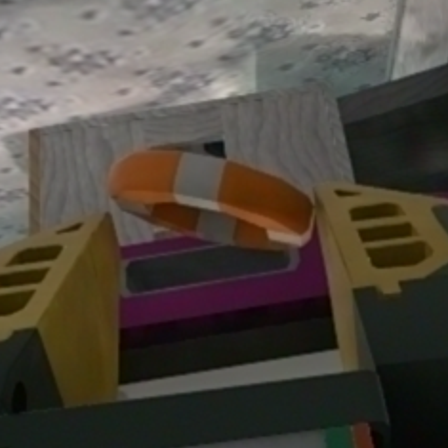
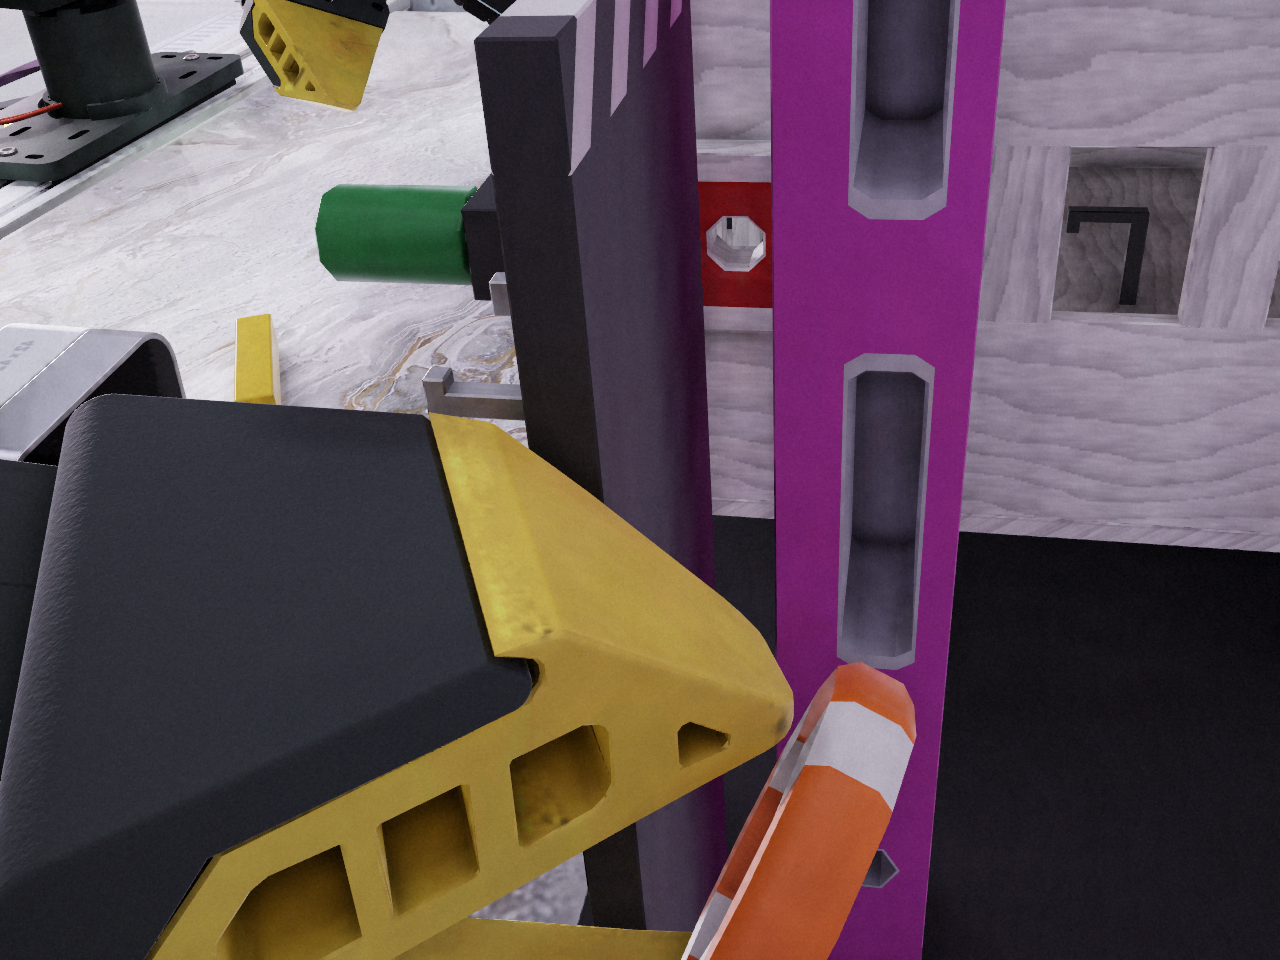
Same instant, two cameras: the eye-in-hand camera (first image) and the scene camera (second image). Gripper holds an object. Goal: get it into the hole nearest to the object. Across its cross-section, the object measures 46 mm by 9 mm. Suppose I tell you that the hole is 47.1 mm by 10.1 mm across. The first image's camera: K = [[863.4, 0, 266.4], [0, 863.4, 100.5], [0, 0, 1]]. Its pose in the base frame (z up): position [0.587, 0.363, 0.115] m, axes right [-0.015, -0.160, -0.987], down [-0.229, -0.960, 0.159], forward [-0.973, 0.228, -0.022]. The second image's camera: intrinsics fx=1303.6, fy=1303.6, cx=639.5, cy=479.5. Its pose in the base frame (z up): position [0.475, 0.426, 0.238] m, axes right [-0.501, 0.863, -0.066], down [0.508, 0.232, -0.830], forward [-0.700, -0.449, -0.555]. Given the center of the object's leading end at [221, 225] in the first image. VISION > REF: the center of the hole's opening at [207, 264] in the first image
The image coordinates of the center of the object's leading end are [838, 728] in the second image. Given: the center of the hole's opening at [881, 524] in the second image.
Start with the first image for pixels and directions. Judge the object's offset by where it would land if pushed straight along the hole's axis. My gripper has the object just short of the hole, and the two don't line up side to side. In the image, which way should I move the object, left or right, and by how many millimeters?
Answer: Left, 6.6 mm

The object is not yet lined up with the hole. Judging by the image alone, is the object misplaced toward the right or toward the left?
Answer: Toward the right

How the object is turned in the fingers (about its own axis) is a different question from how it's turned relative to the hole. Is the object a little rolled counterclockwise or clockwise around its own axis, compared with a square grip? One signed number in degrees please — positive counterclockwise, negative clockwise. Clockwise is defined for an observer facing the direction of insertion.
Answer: -19

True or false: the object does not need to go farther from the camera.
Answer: False

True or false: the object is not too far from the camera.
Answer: True

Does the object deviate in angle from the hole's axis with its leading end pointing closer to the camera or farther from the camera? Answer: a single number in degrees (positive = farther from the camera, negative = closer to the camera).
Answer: 11

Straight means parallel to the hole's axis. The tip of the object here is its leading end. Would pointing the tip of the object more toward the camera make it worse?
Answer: No

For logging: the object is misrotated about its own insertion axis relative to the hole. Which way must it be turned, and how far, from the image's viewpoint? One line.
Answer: counterclockwise 21 degrees

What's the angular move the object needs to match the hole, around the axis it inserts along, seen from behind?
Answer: 21 degrees counterclockwise
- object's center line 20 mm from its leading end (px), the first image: [213, 206]
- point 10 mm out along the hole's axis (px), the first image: [203, 251]
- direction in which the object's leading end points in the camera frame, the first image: [0.05, 0.36, 0.93]
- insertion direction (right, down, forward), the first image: [0.07, 0.53, 0.84]
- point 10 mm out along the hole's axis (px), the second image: [878, 569]
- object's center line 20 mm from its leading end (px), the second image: [790, 854]
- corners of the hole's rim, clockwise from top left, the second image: [848, 369], [930, 372], [911, 658], [840, 652]
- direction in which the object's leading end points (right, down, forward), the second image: [0.38, -0.52, 0.76]
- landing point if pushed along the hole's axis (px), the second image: [853, 565]
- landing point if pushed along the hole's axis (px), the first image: [234, 272]

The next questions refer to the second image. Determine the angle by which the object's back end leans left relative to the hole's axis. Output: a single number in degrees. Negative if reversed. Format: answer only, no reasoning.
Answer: 11

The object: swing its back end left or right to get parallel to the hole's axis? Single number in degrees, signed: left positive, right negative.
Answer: -11
